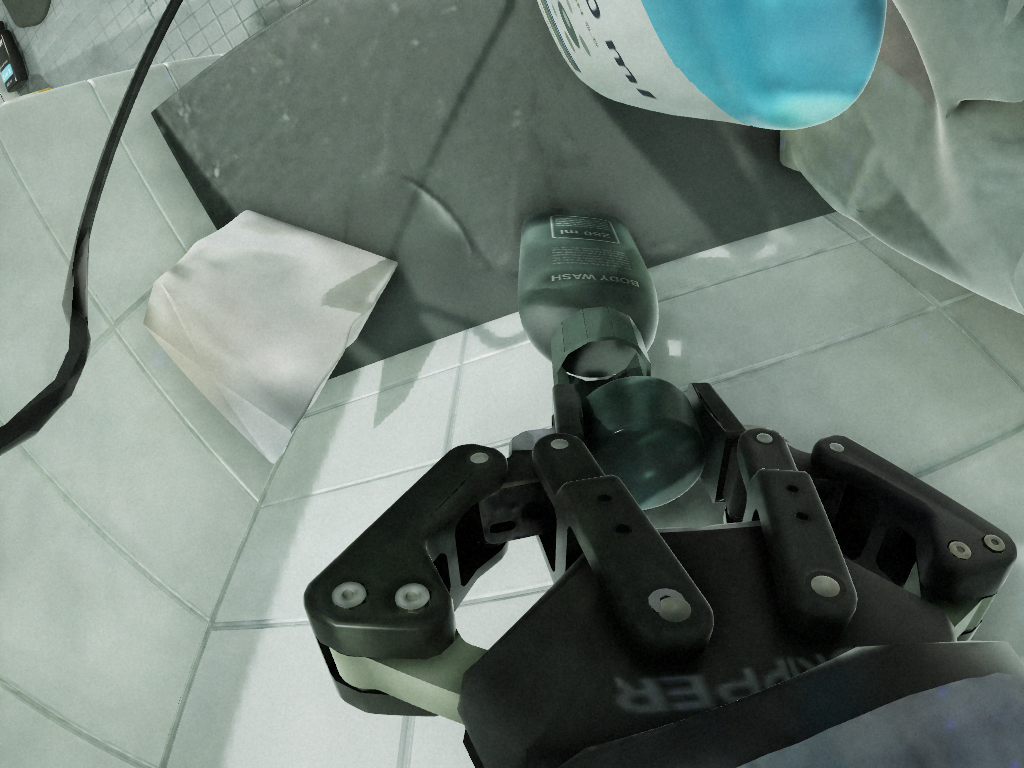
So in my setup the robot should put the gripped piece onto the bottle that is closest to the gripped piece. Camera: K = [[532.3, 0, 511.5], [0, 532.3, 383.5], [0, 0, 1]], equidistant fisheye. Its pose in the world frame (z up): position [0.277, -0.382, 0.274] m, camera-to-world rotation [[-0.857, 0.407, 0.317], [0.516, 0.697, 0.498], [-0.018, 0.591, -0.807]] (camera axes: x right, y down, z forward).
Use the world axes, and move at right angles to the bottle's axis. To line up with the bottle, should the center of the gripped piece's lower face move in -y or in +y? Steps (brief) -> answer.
Move right ≈ -6.6 mm, along [-0.97, 0.25, 0.00]
Move away from the camera ≈ -7.5 mm, along [0.25, 0.97, 0.00]
y: -6.6 × 0.25 + -7.5 × 0.97 = -8.9 mm
=> -y

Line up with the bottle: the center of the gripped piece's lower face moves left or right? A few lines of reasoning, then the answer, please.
Leading end at (632, 419), bottle at (602, 378)
Gap along the axis ≈ 14.4 mm
Pushed straight on, it lands at (625, 391)
Its miss has a component of 19.8 px right
Scale that way ≈ 3.01 px/mm
Offset = 19.8 / 3.01 = 6.6 mm
=> left

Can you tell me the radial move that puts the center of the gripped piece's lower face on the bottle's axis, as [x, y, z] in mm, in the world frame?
[4.5, -8.9, 0.0]

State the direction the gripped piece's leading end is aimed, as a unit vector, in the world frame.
[0.01, 0.02, -1.00]

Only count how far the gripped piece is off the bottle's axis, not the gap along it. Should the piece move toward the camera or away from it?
toward

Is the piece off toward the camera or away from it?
away

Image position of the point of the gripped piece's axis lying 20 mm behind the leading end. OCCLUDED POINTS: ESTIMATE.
(643, 463)

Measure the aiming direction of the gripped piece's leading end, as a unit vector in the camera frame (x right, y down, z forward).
[0.02, -0.57, 0.82]

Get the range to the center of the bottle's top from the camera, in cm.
17.5 cm

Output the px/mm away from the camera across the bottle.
2.5

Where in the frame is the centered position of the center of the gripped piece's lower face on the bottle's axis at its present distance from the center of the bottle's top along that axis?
(607, 406)
